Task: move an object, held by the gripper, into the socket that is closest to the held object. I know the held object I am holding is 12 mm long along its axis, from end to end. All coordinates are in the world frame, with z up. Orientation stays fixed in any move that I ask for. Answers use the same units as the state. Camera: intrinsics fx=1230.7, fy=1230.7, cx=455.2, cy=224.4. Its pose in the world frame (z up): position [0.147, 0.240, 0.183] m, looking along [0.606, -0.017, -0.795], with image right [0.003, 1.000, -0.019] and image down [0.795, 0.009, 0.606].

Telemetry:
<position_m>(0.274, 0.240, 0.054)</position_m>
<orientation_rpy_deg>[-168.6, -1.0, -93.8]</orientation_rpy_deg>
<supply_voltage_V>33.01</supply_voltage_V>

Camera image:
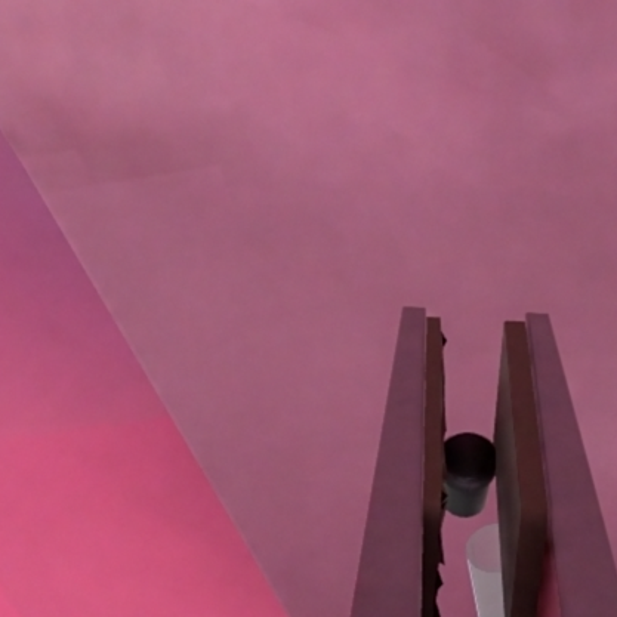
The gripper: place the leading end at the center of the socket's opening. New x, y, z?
(0.285, 0.245, 0.055)
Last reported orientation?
[-168.6, -1.0, -93.8]
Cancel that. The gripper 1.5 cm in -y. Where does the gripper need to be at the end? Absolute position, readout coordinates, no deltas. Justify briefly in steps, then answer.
Now at (0.274, 0.240, 0.054)
Move by (0.000, -0.015, 0.000)
x: 0.274 + 0.000 = 0.274
y: 0.240 - 0.015 = 0.225
z: 0.054 + 0.000 = 0.054
=> (0.274, 0.225, 0.054)
